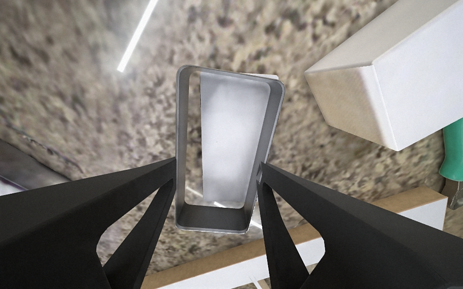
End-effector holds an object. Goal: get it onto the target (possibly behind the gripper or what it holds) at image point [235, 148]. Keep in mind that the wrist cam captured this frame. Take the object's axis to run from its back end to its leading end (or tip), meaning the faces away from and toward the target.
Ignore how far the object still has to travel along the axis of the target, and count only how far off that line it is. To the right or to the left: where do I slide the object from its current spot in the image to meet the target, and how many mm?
To the right, 10.1 mm
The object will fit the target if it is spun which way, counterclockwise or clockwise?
counterclockwise
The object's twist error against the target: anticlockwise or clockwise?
The twist error is clockwise.
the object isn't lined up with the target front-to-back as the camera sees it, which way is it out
back, away from the camera
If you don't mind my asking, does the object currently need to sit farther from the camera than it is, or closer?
closer
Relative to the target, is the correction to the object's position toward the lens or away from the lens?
Toward the lens
